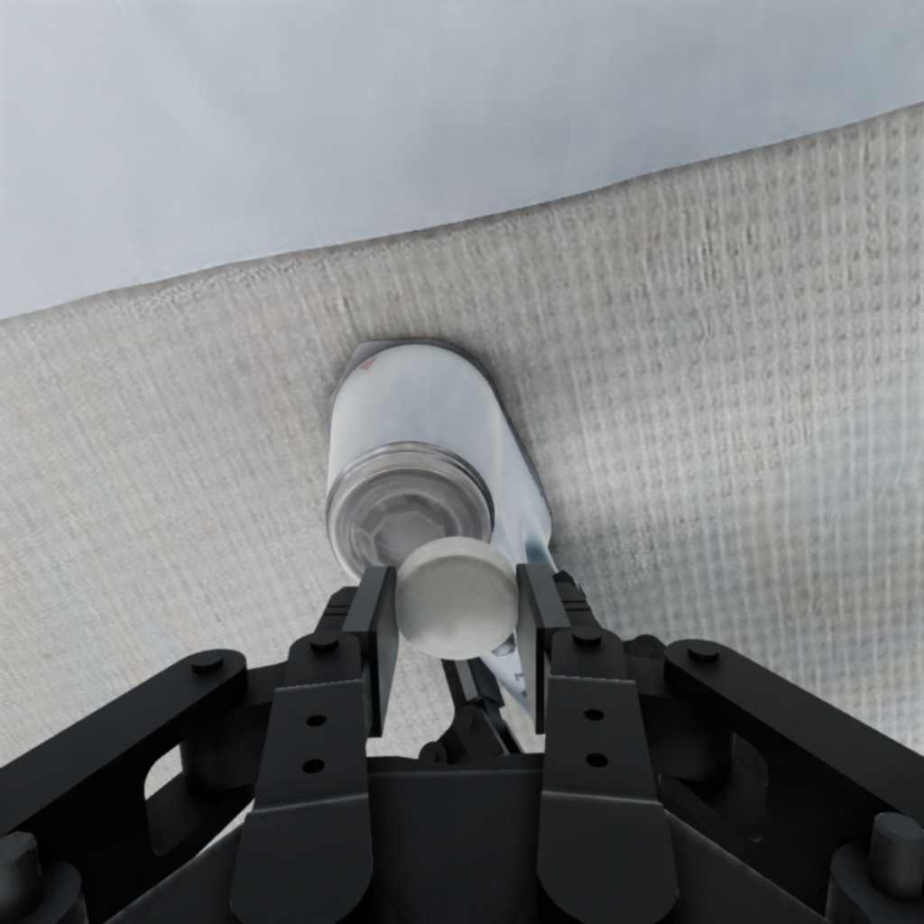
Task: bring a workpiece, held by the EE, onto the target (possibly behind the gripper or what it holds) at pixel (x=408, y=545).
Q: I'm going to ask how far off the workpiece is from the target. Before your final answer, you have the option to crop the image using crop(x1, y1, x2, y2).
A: crop(310, 390, 630, 710)
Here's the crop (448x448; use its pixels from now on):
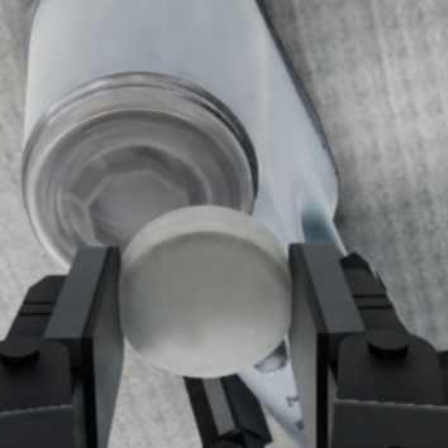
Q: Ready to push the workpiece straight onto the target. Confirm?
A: Not yet. Shift the workpiece 13.7 mm left and 12.7 mm away from the camera. Then push it straight on.
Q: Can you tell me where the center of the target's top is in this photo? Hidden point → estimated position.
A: (137, 217)
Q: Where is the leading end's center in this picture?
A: (204, 280)
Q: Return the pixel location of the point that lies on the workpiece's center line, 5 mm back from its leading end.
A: (205, 296)
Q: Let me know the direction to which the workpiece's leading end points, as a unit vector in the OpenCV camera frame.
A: [-0.02, -0.40, 0.92]
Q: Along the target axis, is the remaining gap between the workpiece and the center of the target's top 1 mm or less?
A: no
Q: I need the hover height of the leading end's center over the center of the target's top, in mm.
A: 41.1 mm
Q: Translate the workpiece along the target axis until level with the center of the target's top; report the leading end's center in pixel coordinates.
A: (201, 169)
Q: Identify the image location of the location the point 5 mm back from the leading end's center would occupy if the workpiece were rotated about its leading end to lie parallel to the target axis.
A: (205, 297)
